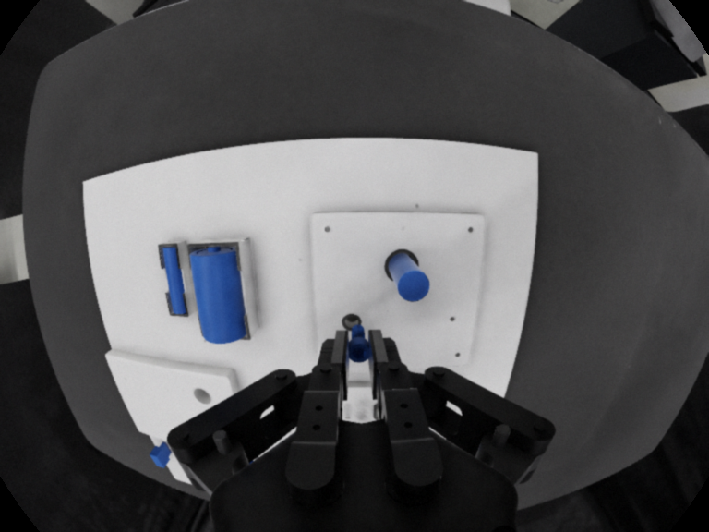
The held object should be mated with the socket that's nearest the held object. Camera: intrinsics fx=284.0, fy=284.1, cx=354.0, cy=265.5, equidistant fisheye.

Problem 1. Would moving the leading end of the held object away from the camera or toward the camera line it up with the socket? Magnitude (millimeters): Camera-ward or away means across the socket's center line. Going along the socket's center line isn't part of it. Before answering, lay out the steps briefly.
Leading end at [357, 330], socket at [351, 322]
Gap along the axis ≈ 7.4 mm
Pushed straight in, it lands at [357, 325]
Its miss has a component of 2.6 px away from the camera
Scale that way ≈ 1.36 px/mm
Offset = 2.6 / 1.36 = 1.9 mm
Final answer: toward, 1.9 mm
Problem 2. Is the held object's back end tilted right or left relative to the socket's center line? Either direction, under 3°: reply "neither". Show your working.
Leading end at [357, 330]
20 mm back along its center line: [358, 345]
If it were straight, that would be at [357, 345]
The difference has a component of 0.3 px right
At about 1.74 px/mm, that's 0.3 / 1.74 = 0.2 mm
Its back end leans asin(0.2 / 20) = 1° that way, so its leading end points left
Final answer: neither
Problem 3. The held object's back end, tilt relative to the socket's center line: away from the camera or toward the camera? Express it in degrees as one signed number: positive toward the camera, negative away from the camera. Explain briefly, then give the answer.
Leading end at [357, 330]
20 mm back along its center line: [358, 345]
If it were straight, that would be at [357, 345]
The difference has a component of 0.3 px away from the camera
At about 1.5 px/mm, that's 0.3 / 1.5 = 0.2 mm
Its back end leans asin(0.2 / 20) = 1° that way, so its leading end points toward the camera
Final answer: -1
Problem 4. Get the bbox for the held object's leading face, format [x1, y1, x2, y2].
[351, 324, 364, 335]
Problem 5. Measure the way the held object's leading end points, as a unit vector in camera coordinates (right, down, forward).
[0.00, -0.24, 0.97]
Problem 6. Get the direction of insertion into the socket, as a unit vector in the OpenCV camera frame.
[0.01, -0.23, 0.97]
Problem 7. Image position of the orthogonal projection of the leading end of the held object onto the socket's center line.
[351, 327]
